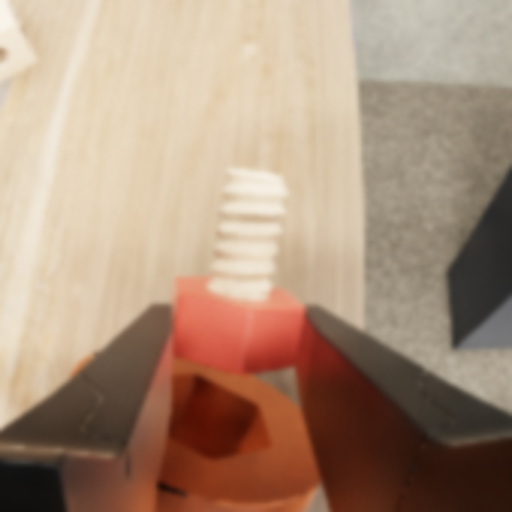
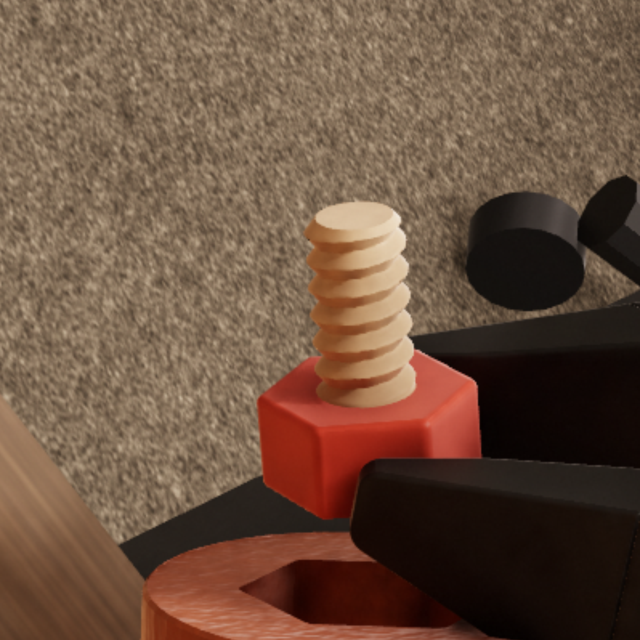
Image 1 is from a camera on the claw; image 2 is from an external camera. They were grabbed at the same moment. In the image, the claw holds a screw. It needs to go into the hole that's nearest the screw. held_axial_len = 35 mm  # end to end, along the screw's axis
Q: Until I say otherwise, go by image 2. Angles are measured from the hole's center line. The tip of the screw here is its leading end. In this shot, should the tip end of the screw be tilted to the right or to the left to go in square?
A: It should be tilted to the left.
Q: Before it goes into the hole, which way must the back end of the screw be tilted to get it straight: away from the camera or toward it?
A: The back end must be tilted 9° away from the camera.
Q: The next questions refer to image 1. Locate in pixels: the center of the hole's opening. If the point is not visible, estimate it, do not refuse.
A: (202, 411)
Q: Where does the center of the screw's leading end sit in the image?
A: (227, 350)
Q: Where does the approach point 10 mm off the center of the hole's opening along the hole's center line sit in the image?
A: (218, 371)
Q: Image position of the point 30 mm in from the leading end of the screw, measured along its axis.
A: (253, 199)
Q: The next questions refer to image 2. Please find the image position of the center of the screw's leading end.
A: (372, 478)
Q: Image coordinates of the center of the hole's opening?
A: (369, 593)
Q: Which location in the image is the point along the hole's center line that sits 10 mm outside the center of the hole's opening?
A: (372, 515)
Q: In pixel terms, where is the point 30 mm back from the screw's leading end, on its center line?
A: (356, 253)
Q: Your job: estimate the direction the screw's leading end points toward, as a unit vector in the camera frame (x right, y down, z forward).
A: [0.09, 0.94, 0.34]
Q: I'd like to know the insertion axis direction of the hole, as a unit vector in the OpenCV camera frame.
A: [-0.03, 0.98, 0.20]
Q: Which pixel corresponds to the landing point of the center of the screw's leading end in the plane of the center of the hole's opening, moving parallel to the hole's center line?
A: (368, 592)
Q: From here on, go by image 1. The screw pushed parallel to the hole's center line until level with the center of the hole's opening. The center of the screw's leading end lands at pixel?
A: (203, 411)
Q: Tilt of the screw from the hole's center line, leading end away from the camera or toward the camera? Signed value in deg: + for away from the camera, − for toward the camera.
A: -4
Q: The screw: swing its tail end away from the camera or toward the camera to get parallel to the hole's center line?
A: toward
